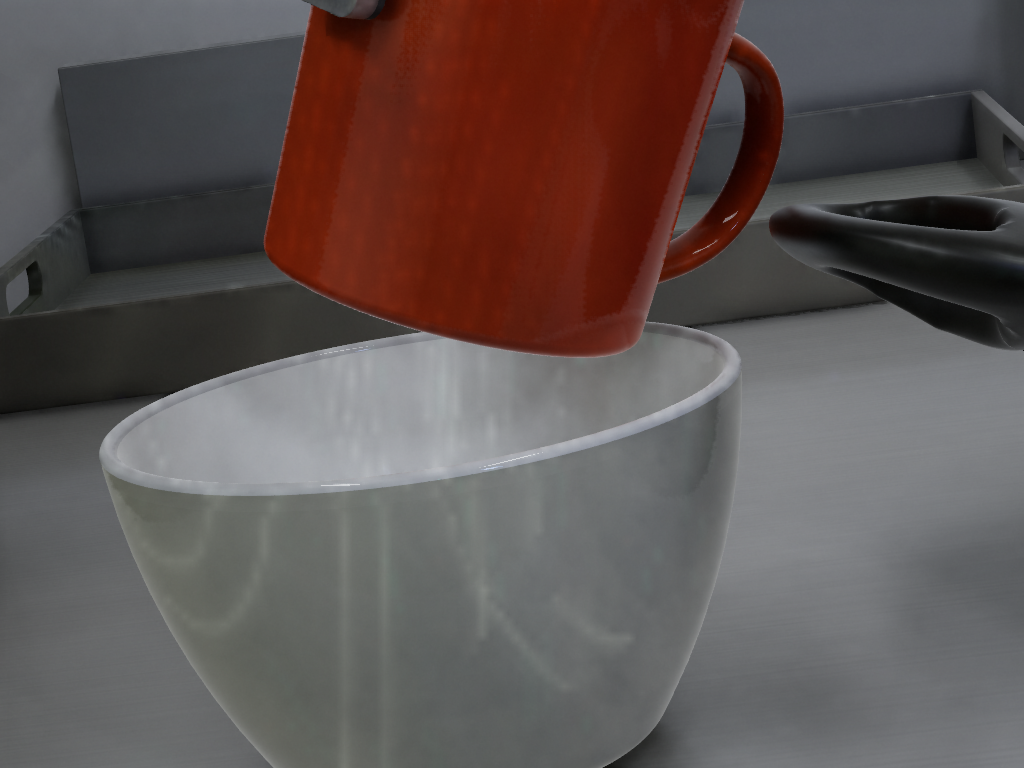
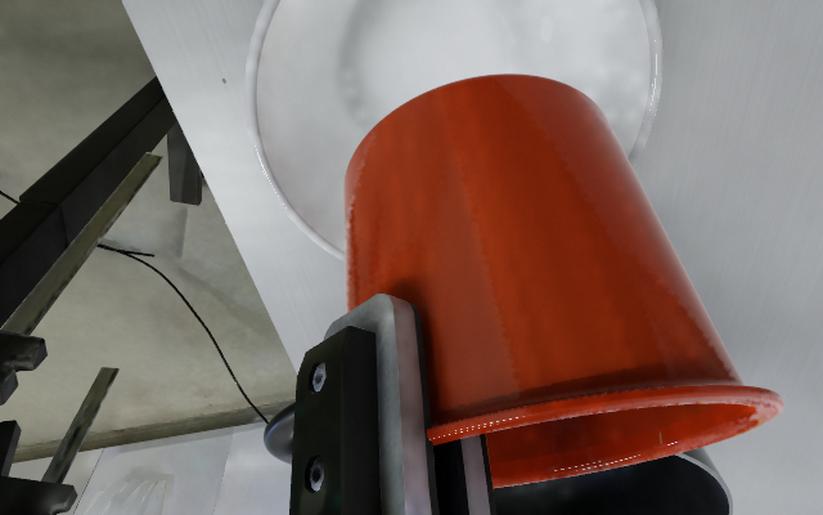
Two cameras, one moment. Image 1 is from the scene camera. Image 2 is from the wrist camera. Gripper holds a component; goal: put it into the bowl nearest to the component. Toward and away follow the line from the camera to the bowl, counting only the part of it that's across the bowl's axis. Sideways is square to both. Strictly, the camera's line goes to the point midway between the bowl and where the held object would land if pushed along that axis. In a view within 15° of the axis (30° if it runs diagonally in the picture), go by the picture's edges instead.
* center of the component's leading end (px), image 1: (450, 299)
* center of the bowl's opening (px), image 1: (419, 394)
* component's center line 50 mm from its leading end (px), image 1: (510, 59)
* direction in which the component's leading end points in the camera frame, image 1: [-0.24, 0.94, 0.23]
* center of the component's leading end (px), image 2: (474, 178)
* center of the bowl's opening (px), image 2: (456, 128)
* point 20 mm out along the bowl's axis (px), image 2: (466, 155)
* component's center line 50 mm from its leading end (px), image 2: (512, 333)
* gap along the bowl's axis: 18.4 mm
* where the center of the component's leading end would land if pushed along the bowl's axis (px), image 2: (465, 152)
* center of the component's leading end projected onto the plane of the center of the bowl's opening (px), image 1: (463, 386)
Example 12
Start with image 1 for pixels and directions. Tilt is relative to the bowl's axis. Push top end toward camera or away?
away
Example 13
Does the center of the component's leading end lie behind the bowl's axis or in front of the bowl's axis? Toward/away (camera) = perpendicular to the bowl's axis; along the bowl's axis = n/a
behind
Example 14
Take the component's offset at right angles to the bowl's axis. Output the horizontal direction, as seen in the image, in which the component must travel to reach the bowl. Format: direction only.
left
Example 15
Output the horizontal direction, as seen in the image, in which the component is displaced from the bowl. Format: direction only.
right
